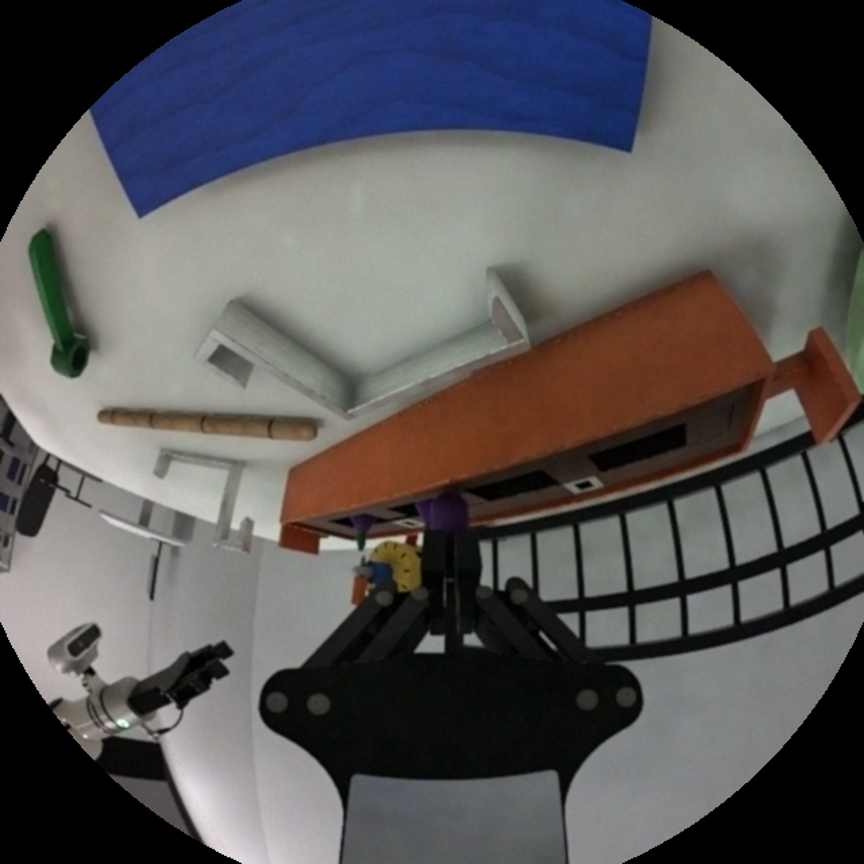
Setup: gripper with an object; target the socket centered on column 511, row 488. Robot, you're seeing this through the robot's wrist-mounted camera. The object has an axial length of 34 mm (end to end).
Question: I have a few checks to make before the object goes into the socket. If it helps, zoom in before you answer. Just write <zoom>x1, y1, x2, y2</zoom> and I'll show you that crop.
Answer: <zoom>270, 360, 580, 670</zoom>
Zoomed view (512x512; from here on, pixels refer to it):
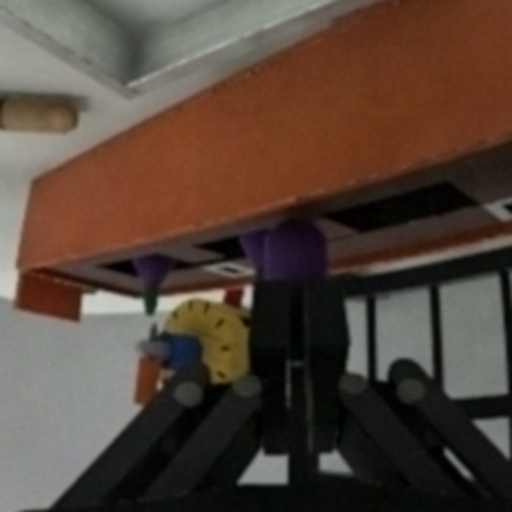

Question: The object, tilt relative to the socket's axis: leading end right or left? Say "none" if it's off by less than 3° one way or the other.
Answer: none

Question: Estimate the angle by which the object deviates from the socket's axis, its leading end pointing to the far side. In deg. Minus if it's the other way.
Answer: 12

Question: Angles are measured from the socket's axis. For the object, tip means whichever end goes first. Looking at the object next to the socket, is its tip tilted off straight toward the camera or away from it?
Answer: Its tip is tilted off away from the camera.

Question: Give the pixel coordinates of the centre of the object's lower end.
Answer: (295, 228)

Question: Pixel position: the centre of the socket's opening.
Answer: (397, 211)

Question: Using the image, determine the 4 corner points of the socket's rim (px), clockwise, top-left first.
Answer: (311, 216), (446, 180), (482, 205), (359, 235)

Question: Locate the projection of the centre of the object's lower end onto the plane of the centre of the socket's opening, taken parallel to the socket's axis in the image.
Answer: (295, 215)
